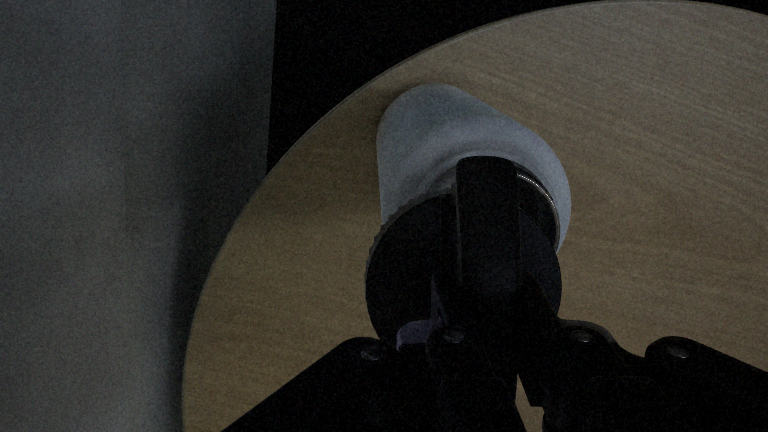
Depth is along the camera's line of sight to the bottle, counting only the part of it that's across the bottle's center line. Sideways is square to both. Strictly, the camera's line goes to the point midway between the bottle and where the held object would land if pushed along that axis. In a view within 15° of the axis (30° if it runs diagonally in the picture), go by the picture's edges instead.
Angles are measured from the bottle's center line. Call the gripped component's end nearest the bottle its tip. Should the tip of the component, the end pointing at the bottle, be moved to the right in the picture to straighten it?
Yes

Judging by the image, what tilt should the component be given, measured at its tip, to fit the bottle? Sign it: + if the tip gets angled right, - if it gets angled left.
5°

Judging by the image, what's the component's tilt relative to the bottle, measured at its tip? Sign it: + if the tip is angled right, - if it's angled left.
-5°

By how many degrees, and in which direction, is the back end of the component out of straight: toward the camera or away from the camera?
9°, toward the camera

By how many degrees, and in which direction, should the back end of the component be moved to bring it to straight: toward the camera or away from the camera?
9°, away from the camera

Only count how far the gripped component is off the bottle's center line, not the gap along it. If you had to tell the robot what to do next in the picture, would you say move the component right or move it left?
I'd say move it right.

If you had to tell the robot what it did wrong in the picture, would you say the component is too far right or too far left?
I'd say it's too far left.
